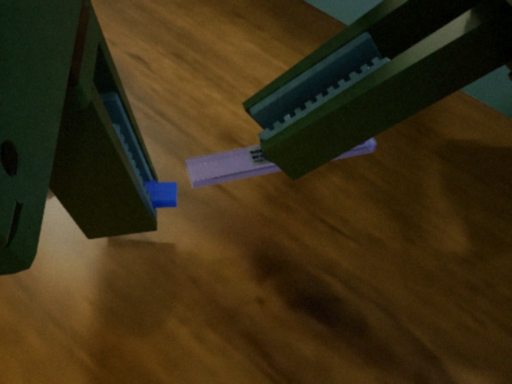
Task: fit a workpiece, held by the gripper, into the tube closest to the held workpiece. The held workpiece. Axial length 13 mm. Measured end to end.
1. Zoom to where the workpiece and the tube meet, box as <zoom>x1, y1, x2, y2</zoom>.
<zoom>110, 140, 210, 240</zoom>
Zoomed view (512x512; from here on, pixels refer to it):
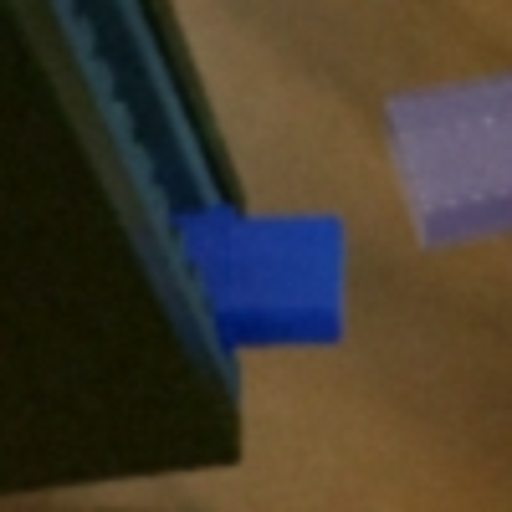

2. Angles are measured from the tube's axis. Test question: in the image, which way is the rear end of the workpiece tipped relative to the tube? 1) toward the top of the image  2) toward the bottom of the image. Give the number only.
1

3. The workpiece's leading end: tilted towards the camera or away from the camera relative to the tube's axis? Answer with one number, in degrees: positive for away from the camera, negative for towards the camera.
-10

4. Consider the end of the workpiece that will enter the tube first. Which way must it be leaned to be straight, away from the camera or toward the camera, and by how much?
Away from the camera, 10°

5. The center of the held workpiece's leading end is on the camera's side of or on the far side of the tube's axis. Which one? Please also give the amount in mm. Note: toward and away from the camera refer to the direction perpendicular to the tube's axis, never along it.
Unclear from this view: somewhere between 5.0 mm to the camera's side and 5.0 mm to the far side. A closer look or another angle would help.

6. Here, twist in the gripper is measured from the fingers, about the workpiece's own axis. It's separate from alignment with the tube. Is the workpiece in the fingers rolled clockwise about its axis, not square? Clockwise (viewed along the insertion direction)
no

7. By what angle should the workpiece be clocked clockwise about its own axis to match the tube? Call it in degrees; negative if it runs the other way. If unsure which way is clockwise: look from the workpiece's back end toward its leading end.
8

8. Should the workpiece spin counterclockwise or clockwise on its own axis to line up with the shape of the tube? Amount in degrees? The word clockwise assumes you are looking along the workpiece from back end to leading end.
clockwise, 8°

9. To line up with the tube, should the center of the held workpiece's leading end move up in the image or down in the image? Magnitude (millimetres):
up, 6.2 mm

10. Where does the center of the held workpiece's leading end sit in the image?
[342, 279]

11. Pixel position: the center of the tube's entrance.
[404, 173]

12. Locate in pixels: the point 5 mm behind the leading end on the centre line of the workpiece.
[266, 281]

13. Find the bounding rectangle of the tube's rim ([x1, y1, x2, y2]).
[386, 102, 421, 244]

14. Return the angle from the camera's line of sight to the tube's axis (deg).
81°

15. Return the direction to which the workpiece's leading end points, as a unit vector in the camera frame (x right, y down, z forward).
[0.99, -0.02, 0.10]

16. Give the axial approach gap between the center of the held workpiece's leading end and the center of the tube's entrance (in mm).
5.4 mm

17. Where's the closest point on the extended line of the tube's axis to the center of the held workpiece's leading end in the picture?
[325, 188]

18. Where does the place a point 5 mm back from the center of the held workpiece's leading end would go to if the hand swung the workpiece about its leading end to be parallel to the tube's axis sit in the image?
[268, 294]

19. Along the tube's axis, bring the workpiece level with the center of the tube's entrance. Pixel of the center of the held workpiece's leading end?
[419, 263]
